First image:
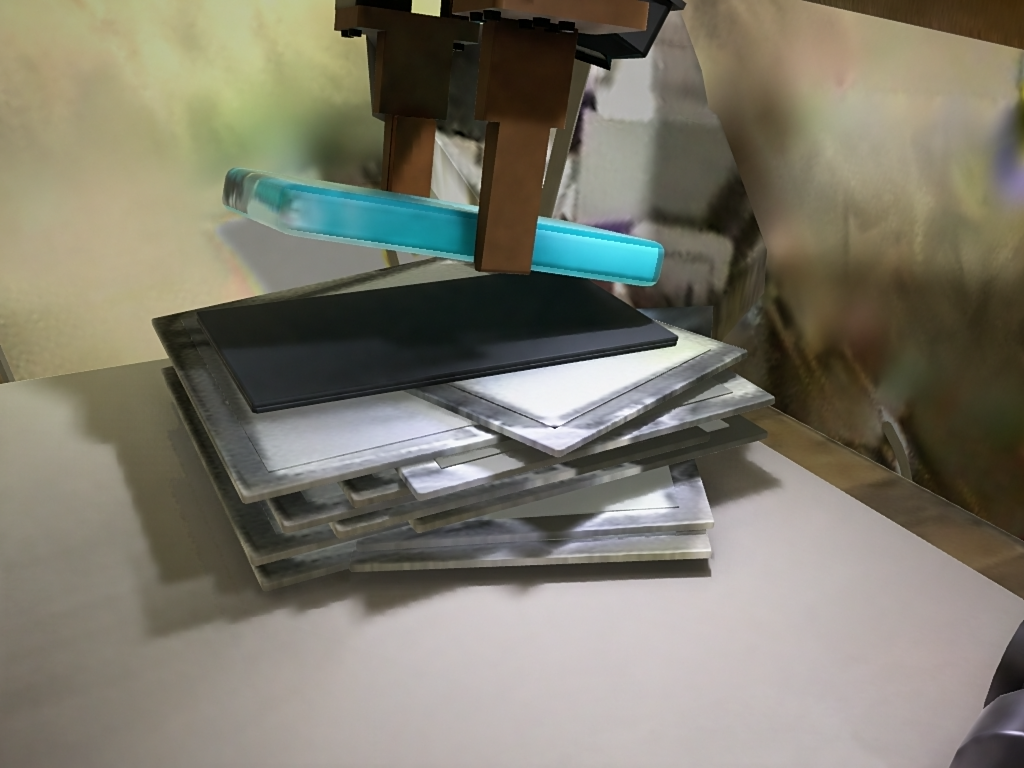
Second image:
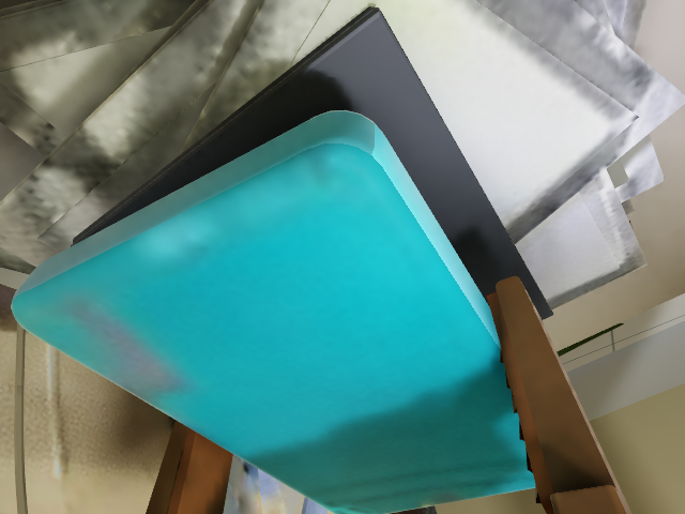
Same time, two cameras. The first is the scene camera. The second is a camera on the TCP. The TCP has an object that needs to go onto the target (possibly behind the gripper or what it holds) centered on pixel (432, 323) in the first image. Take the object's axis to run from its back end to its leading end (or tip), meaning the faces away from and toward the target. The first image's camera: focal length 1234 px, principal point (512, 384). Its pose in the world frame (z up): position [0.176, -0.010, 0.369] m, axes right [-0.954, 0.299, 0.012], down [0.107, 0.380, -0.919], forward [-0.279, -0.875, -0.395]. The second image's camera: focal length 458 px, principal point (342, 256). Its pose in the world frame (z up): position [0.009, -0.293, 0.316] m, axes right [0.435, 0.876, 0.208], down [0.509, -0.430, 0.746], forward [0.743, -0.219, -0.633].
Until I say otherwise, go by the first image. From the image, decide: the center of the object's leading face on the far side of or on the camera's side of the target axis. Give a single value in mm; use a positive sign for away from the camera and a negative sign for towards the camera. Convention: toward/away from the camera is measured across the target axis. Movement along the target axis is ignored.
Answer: 11.2
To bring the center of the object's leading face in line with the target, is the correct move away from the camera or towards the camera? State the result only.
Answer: Towards
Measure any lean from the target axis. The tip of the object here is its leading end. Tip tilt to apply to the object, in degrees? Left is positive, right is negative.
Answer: -10°
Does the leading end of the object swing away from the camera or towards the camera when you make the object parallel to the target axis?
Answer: Away
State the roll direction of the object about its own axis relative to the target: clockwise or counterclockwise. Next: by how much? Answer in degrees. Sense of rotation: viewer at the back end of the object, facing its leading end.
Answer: Clockwise, 1°
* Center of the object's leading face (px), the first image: (441, 248)
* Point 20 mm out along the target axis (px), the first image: (431, 251)
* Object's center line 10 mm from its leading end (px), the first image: (447, 211)
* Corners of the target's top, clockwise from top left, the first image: (193, 310), (567, 263), (681, 335), (251, 404)
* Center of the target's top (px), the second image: (376, 292)
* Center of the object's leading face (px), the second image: (346, 364)
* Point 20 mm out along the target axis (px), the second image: (399, 364)
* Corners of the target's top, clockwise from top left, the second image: (63, 252), (381, 5), (556, 315), (374, 400)
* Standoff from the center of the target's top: 17.5 mm
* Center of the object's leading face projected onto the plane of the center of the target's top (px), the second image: (330, 300)
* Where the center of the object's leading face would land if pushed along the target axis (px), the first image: (441, 308)
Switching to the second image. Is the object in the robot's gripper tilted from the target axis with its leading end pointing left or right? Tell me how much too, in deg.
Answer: Right, 14°
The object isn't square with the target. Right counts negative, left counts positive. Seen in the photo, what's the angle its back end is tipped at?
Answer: 14°
